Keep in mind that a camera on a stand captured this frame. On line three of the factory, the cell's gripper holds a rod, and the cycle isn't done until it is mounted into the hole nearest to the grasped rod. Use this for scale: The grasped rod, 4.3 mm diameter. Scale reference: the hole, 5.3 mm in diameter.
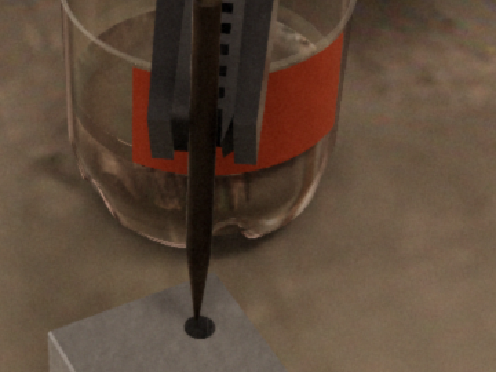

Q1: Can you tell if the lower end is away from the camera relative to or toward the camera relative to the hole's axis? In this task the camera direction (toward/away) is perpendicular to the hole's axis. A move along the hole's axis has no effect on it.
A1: away

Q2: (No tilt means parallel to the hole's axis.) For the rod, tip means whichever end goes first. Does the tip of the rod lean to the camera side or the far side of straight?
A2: It leans to the camera side, by 4.1°.

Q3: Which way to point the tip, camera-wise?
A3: Away from the camera.
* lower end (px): x=196, y=318
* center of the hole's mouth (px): x=199, y=327
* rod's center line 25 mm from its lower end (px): x=200, y=206
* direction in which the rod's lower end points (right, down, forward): [0.01, 0.81, 0.59]

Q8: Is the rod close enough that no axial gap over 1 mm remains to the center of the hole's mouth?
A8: yes
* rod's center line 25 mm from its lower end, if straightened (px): x=200, y=213
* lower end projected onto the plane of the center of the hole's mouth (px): x=196, y=319
